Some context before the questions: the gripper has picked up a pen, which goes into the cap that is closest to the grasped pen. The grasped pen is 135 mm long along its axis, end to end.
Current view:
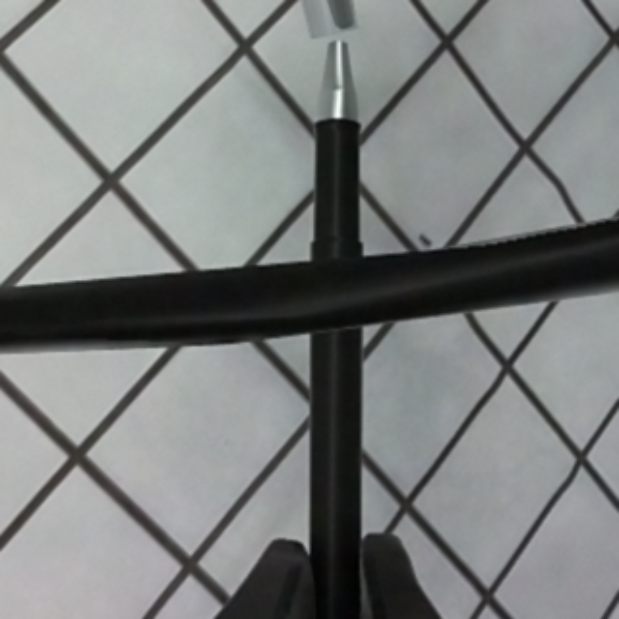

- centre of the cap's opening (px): (334, 34)
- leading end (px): (337, 42)
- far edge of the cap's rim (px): (334, 33)
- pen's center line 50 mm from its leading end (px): (336, 319)
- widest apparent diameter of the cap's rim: 47 px
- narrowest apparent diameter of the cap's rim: 0 px
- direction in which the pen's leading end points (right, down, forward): [0.02, -0.97, 0.25]
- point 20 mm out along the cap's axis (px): (358, 136)
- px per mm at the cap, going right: 5.3
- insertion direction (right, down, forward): [-0.23, -0.97, -0.07]
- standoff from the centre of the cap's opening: 2 mm
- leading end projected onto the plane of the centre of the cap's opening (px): (335, 34)
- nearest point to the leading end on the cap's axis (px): (336, 42)
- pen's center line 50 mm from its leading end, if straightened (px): (398, 305)
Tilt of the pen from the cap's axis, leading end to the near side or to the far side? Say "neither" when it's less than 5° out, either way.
far side
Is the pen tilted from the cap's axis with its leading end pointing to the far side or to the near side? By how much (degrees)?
far side, 20°
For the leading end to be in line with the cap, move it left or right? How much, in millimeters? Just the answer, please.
0 mm
